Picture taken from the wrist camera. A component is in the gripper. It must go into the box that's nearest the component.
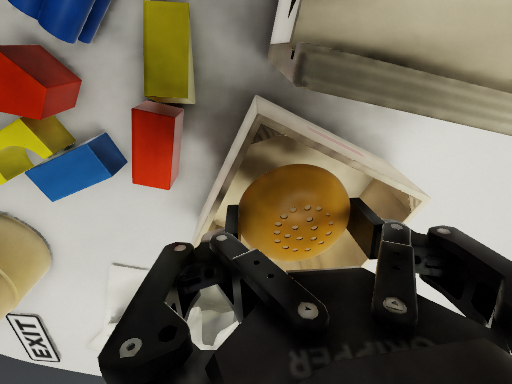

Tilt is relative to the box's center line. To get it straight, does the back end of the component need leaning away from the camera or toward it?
Toward the camera

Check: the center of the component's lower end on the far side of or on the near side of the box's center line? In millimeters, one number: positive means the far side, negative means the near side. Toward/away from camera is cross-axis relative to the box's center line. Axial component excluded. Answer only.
-24.7

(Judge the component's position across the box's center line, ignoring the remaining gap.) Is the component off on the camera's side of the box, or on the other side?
the camera's side
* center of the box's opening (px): (299, 234)
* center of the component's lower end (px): (292, 213)
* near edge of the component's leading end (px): (281, 165)
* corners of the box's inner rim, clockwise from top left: (262, 123), (421, 201), (323, 307), (192, 263)
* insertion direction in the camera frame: [-0.01, -0.49, 0.87]
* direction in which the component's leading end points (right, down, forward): [-0.06, -0.53, 0.84]
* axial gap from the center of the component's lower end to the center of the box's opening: 7.5 mm
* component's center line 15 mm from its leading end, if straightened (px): (295, 227)
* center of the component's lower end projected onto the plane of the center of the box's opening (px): (291, 207)
